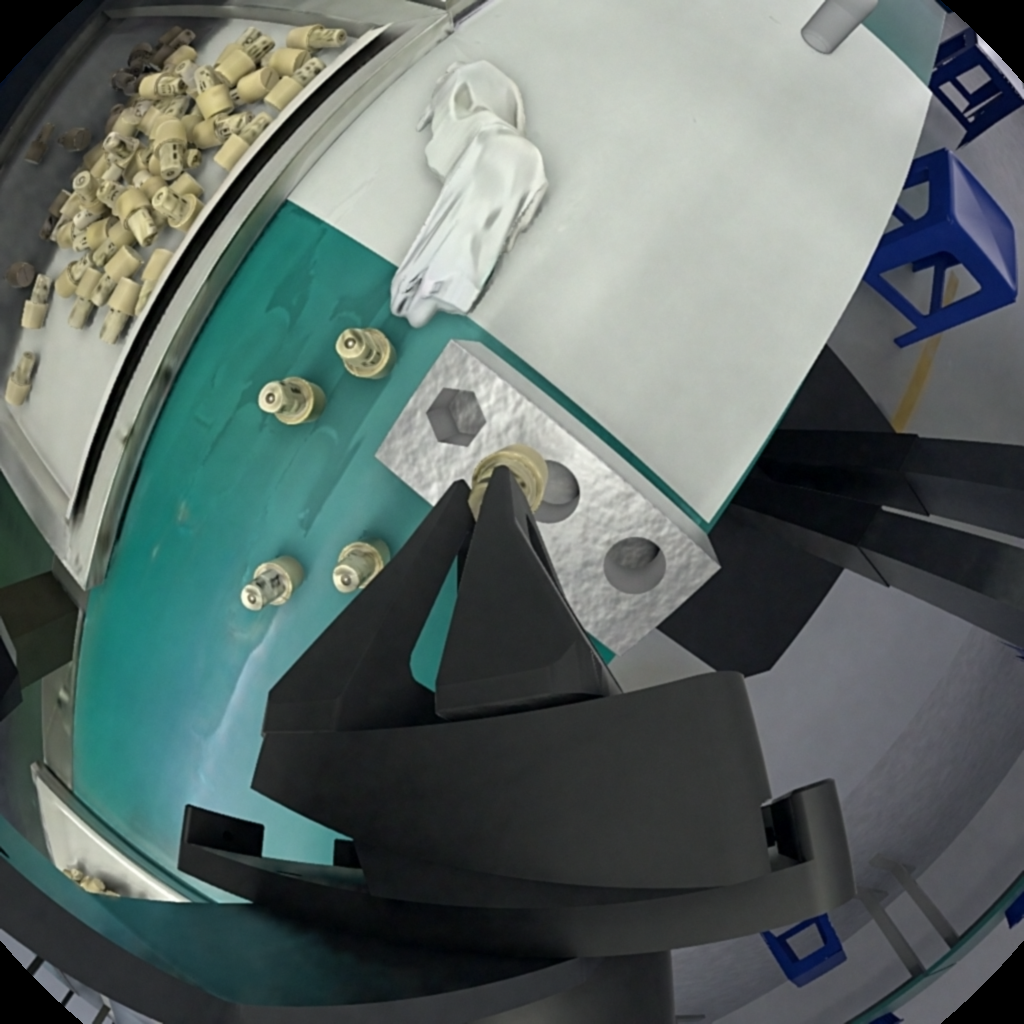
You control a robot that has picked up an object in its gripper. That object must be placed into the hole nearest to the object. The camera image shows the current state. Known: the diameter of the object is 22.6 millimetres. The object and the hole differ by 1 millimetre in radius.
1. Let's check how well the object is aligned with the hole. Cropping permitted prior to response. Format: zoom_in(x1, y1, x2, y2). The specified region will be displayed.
zoom_in(440, 390, 660, 610)
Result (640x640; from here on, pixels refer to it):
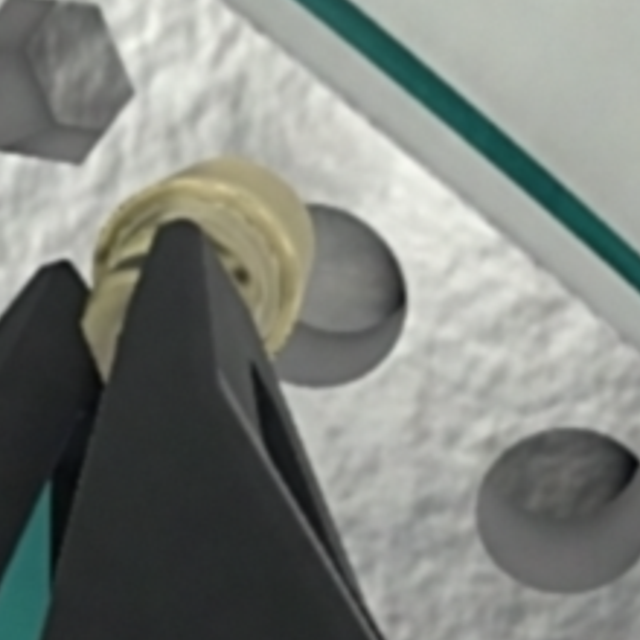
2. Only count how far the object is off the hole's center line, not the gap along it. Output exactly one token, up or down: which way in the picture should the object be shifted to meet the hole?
down
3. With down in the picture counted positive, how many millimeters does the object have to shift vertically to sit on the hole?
9.5 mm
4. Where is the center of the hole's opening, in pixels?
[311, 297]
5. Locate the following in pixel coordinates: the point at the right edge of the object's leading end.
[316, 243]
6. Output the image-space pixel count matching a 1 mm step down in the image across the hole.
7.6
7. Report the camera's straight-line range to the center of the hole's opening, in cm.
16.9 cm
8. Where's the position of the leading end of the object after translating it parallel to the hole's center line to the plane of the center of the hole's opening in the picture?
[248, 220]
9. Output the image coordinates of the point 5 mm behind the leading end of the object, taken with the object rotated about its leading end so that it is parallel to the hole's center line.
[222, 249]
